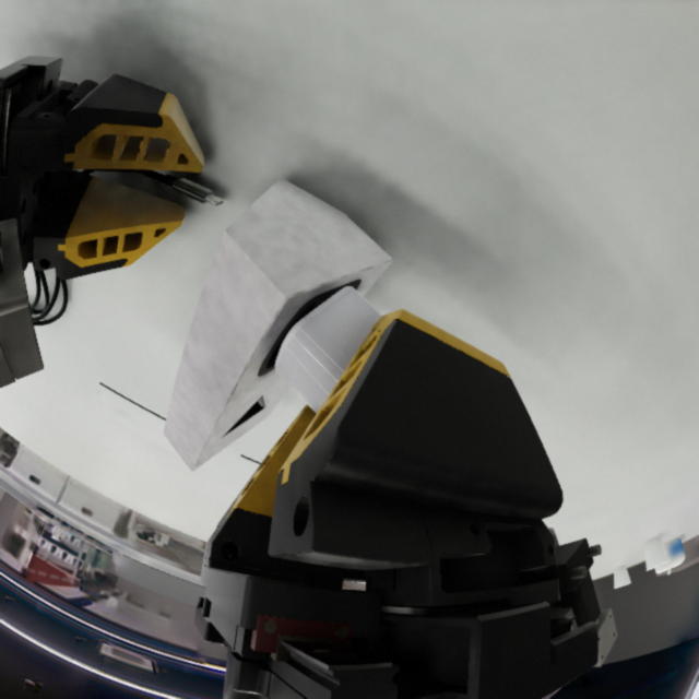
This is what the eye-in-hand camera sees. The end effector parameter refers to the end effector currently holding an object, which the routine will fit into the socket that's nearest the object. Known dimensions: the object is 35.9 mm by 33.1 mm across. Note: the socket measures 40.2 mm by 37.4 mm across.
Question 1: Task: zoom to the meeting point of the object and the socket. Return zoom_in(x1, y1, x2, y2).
zoom_in(210, 230, 410, 430)
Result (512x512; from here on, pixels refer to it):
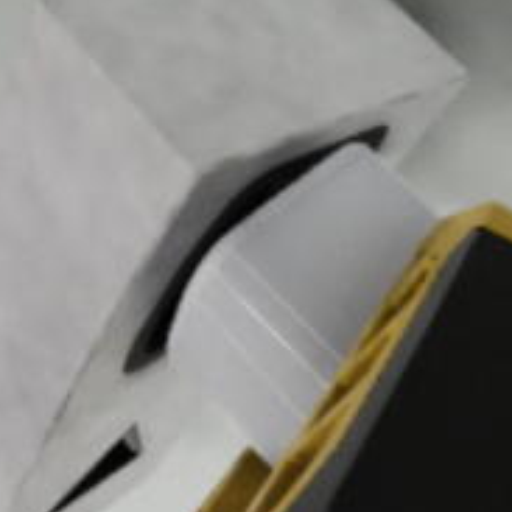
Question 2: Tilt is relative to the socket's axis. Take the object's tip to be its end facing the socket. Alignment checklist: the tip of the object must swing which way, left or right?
right
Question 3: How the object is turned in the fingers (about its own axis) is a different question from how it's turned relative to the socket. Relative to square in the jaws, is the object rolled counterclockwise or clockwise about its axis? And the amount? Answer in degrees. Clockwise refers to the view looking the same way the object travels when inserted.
15° counterclockwise
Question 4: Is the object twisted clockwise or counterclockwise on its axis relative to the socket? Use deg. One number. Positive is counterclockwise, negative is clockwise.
+20
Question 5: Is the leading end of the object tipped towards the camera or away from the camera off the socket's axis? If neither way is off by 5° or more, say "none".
none
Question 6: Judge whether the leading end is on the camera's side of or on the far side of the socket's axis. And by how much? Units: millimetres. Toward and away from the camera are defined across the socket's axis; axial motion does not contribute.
16.4 mm to the camera's side
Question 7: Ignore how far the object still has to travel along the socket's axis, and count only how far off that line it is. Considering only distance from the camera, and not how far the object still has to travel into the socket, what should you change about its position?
Move it farther from the camera
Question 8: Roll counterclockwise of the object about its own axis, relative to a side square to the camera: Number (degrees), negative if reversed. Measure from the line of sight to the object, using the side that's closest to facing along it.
-29
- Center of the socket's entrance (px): (255,250)
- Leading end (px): (255,250)
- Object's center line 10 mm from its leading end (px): (306,302)
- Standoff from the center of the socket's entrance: 4.0 mm
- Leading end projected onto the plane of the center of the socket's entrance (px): (236,229)
